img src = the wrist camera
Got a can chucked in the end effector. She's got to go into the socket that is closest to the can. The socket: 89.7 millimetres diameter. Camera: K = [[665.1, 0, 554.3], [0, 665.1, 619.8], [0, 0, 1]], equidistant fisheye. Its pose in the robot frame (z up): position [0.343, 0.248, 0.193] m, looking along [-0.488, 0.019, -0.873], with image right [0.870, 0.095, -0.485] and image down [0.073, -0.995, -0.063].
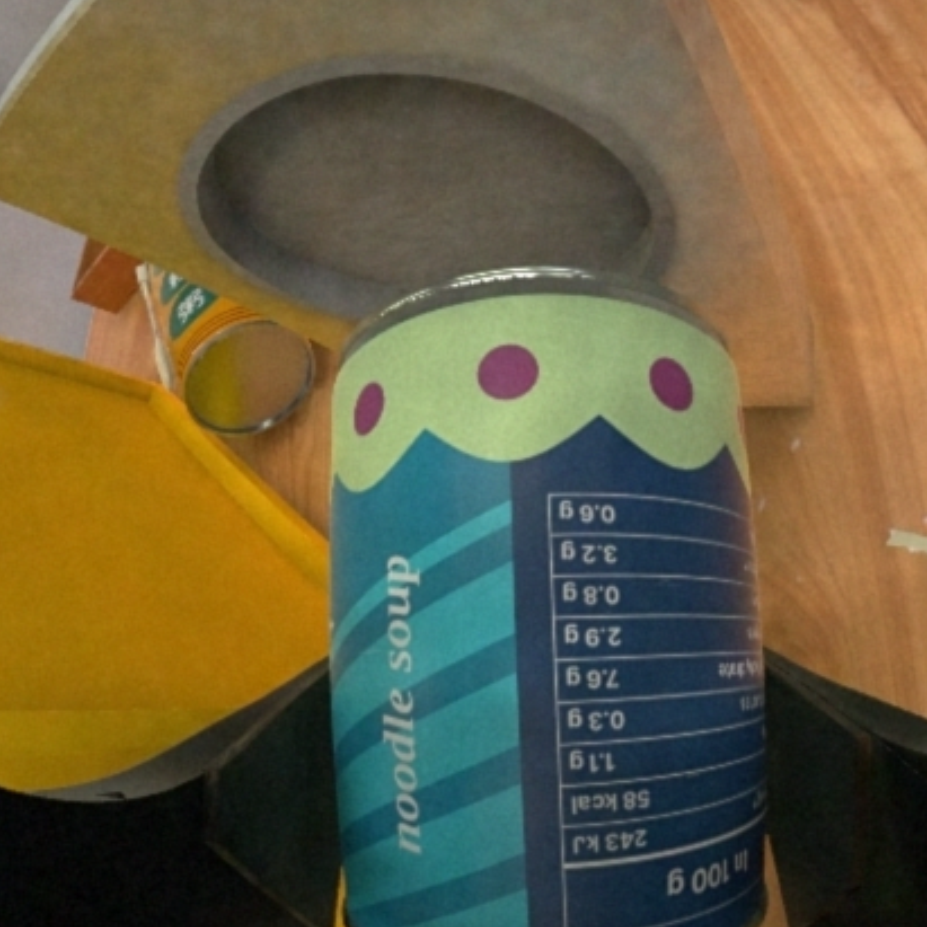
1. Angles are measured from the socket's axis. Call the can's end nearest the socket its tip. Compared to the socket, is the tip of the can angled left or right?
Left.

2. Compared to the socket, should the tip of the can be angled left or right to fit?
Right.

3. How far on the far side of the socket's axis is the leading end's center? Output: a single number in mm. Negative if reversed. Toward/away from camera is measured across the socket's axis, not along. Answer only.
19.9

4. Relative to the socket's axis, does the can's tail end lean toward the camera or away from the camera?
toward

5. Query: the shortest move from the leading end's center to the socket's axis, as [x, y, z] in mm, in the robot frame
[-9.0, 0.0, 32.8]

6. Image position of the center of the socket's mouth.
(419, 235)

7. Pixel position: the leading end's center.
(534, 372)

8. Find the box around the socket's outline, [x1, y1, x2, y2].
[196, 74, 652, 330]

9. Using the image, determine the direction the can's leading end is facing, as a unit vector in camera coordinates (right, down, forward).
[-0.04, -1.00, 0.07]

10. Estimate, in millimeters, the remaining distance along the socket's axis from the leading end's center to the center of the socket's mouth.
18.8 mm

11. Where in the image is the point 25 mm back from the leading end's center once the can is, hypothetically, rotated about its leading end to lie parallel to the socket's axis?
(522, 482)

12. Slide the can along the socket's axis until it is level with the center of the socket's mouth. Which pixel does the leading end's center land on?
(543, 297)

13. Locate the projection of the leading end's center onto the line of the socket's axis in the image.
(403, 317)
